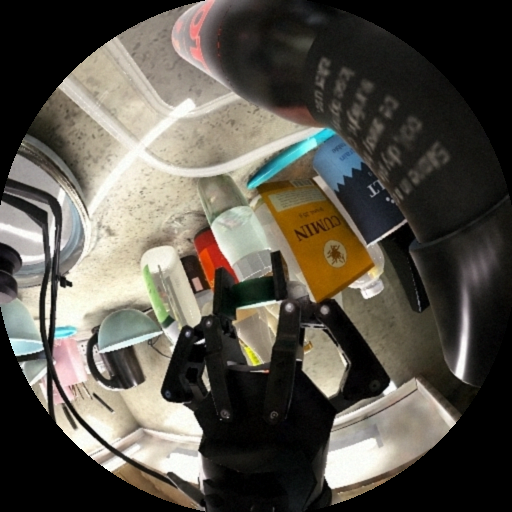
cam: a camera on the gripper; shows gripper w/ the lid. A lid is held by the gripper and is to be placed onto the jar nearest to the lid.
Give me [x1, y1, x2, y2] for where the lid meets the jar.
[200, 240, 300, 340]
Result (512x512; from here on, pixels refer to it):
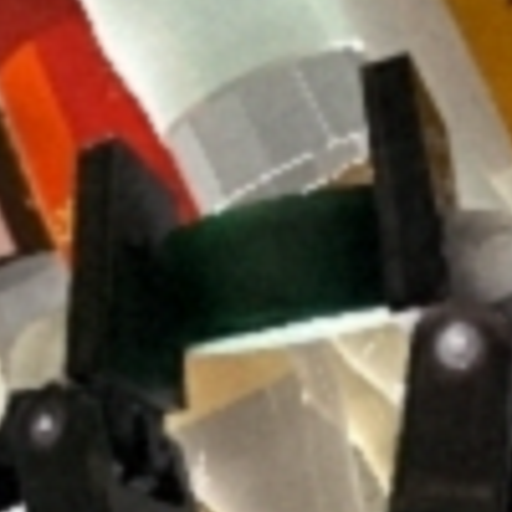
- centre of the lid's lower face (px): (292, 220)
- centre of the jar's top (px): (303, 176)
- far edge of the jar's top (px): (308, 189)
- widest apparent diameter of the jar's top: 220 px
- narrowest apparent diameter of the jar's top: 31 px
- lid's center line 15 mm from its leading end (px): (312, 314)
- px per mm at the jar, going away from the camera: 0.9
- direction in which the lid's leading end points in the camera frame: [-0.20, -0.92, 0.34]
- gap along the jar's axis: 6 mm
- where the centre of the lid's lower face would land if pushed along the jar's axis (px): (275, 184)
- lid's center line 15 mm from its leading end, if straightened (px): (336, 306)
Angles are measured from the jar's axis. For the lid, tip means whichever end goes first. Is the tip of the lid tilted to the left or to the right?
The tip is tilted to the right.
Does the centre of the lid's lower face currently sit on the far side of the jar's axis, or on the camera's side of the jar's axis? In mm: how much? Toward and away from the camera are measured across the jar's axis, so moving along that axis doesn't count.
Unclear from this view: somewhere between 21 mm to the camera's side and 4 mm to the far side. I'd look again from closer, or from another side.
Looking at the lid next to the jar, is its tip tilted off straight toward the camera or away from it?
Its tip is tilted off away from the camera.
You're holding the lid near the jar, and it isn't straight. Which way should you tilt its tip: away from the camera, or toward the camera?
toward
